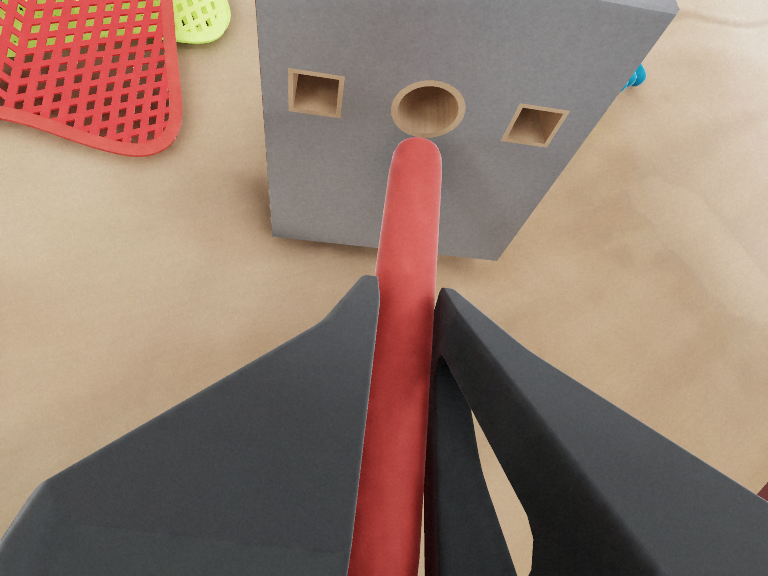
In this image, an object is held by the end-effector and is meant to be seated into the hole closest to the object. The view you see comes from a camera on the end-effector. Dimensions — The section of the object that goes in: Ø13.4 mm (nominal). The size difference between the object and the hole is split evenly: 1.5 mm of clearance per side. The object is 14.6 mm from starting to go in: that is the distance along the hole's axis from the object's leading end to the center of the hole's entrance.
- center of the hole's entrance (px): [428, 110]
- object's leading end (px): [417, 152]
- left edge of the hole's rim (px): [397, 112]
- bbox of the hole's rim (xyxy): [397, 86, 458, 133]
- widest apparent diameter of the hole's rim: 61 px
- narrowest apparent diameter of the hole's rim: 47 px
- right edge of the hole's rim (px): [458, 109]
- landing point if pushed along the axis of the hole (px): [417, 111]
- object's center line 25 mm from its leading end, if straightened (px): [417, 234]
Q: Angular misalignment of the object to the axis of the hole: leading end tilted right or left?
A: right
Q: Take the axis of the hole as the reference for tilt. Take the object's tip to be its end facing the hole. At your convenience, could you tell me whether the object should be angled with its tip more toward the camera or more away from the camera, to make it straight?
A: Toward
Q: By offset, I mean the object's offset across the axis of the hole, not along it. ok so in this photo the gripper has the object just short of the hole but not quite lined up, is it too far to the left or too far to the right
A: too far to the left
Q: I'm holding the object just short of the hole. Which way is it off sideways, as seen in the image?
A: Left.
